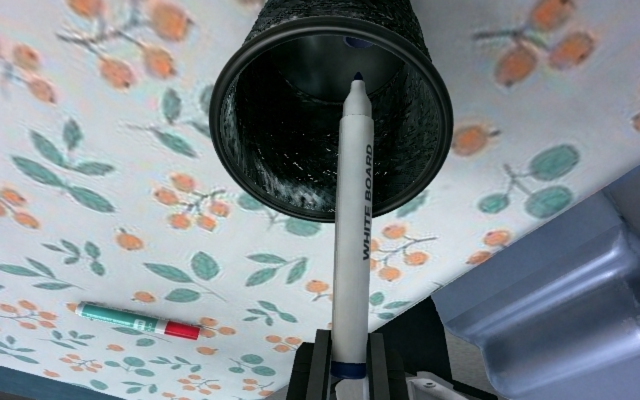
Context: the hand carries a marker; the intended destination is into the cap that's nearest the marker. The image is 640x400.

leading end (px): x=358, y=72
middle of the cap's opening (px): x=359, y=38
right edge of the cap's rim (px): x=374, y=38
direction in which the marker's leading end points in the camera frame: [0.06, -0.96, 0.28]
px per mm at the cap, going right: 2.1
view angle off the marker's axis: 55 degrees
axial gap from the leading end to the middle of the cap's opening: 16 mm
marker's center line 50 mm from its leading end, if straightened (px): x=354, y=173
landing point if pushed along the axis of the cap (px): x=359, y=42
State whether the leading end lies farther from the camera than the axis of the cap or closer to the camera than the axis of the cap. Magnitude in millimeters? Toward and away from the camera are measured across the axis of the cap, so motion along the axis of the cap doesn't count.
farther, 3 mm
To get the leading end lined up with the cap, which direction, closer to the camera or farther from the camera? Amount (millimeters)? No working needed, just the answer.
closer, 3 mm
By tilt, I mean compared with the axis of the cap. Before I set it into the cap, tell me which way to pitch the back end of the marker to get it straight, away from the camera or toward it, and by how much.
Away from the camera by 3°
